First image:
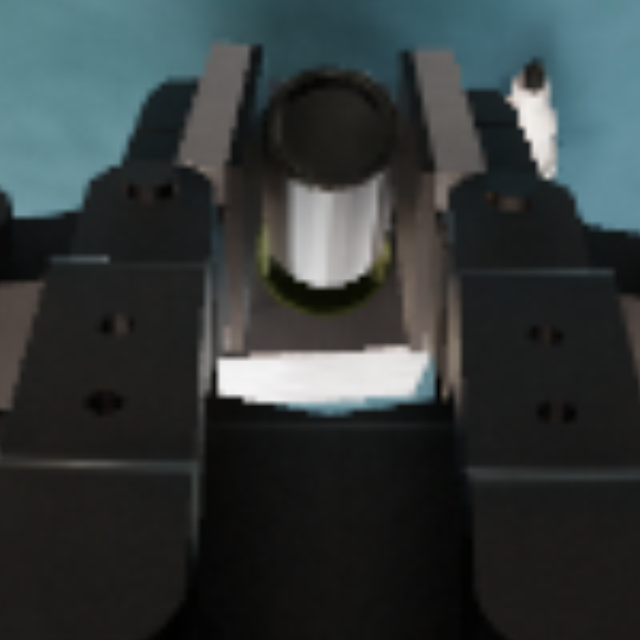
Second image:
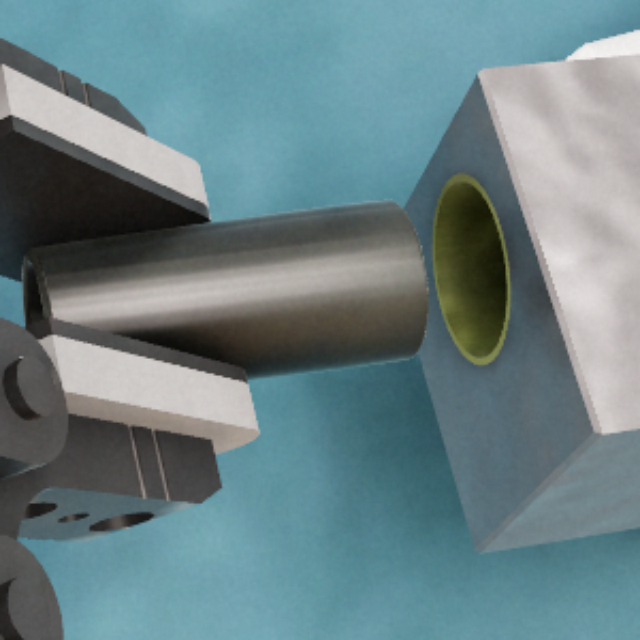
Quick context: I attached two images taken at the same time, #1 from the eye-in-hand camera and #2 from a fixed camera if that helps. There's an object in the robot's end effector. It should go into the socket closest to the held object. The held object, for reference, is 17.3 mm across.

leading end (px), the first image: (326, 229)
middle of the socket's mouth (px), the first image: (323, 251)
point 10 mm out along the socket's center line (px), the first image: (325, 230)
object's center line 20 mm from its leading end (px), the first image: (328, 182)
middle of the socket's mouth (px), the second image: (469, 269)
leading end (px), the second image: (397, 279)
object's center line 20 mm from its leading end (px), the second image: (218, 302)
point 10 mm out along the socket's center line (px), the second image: (381, 280)
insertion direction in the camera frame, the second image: [0.97, -0.12, 0.22]
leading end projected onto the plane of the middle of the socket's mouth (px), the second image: (466, 271)
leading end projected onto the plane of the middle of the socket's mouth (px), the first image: (324, 245)

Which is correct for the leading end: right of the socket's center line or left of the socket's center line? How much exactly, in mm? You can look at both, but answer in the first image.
0 mm
